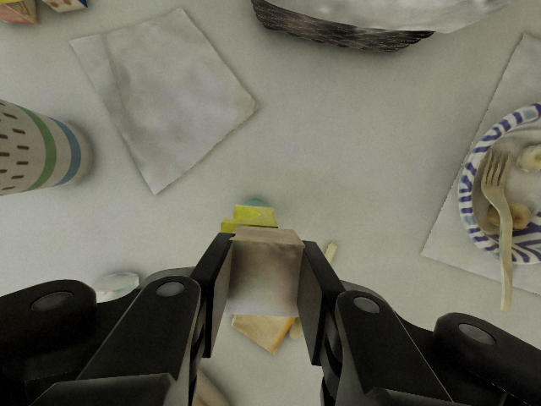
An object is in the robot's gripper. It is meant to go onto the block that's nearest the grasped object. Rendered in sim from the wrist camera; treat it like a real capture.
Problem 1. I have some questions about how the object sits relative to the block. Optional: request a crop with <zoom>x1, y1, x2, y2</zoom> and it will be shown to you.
<zoom>170, 160, 340, 330</zoom>
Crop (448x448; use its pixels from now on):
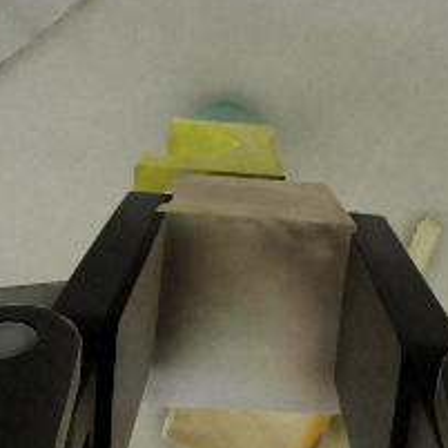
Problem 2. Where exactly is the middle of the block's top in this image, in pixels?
(205, 243)
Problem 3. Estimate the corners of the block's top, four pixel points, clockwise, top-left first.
(133, 164), (287, 175), (274, 318), (126, 309)
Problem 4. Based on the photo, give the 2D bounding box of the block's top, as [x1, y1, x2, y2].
[126, 164, 287, 318]
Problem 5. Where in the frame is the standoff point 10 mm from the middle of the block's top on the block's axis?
(201, 263)
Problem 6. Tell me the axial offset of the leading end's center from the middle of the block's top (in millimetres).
4.1 mm
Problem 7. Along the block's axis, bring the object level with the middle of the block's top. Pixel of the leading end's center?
(246, 243)
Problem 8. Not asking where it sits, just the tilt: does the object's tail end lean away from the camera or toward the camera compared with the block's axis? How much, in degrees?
toward, 3.8°
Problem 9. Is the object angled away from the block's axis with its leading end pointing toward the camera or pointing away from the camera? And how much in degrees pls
away, 3.8°
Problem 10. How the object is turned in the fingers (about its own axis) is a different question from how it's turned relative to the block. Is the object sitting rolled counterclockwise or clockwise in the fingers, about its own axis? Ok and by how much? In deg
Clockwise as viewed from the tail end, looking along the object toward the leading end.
counterclockwise, 1.1°
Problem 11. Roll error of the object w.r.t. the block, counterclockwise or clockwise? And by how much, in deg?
clockwise, 0.1°
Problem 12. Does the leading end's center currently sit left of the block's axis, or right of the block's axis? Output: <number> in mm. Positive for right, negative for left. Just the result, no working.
7.9
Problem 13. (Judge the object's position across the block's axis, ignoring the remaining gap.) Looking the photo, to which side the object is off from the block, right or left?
Right
